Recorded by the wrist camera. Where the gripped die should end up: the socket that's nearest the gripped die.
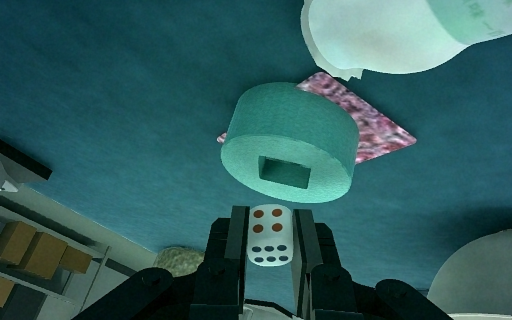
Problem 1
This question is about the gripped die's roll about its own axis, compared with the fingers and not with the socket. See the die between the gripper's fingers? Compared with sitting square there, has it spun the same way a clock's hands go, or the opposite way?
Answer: It has spun the opposite way to a clock's hands, by 10°.

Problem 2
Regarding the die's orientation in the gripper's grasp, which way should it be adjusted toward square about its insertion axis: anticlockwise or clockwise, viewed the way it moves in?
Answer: Clockwise

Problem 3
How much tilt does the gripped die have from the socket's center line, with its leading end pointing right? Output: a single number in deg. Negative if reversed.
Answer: -10

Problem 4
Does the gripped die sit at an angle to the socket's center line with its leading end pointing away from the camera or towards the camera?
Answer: Away

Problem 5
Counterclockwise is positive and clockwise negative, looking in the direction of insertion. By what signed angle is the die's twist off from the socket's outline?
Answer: +9°

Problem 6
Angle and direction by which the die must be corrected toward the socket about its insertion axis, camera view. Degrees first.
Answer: 9° clockwise

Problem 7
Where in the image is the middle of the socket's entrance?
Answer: x=283, y=173

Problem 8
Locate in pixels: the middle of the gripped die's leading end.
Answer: x=271, y=217

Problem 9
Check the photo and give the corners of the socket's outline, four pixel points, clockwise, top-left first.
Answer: x=257, y=154, x=311, y=166, x=307, y=189, x=258, y=178

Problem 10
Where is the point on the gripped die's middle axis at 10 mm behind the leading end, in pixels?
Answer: x=270, y=237

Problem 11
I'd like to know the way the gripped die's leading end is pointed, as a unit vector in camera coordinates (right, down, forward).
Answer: [0.06, -0.68, 0.73]

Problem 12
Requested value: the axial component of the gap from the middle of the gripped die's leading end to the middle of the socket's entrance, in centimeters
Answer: 2.20

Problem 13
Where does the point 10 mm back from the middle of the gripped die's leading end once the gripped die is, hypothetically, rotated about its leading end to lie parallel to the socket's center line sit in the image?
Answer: x=264, y=240

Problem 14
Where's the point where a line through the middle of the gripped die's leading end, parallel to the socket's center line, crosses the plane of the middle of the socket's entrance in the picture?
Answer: x=283, y=170
